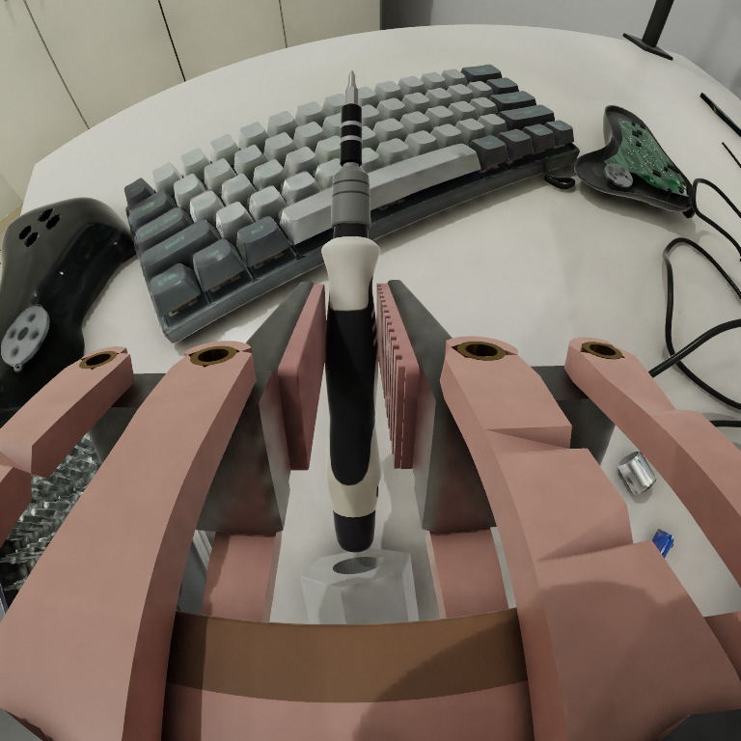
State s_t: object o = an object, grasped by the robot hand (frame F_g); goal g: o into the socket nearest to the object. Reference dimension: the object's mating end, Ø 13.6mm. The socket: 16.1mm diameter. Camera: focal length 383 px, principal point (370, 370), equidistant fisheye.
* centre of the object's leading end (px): (355, 547)
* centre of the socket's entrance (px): (356, 565)
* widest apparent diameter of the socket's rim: 49 px
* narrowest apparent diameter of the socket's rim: 16 px
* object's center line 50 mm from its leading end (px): (352, 396)
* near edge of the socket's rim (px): (358, 573)
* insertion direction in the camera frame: [0.14, 0.98, -0.16]
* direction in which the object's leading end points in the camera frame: [0.01, 0.99, 0.11]
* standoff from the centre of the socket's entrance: 5.7 mm
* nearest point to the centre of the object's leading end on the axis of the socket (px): (354, 548)
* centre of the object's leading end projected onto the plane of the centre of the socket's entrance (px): (357, 563)
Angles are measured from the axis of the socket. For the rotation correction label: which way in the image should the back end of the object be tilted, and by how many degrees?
Left, 6°
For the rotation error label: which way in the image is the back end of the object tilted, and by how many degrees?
Right, 6°
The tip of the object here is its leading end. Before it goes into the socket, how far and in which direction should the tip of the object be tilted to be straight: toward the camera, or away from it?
16° toward the camera
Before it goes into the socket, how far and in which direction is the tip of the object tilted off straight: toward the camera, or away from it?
16° away from the camera
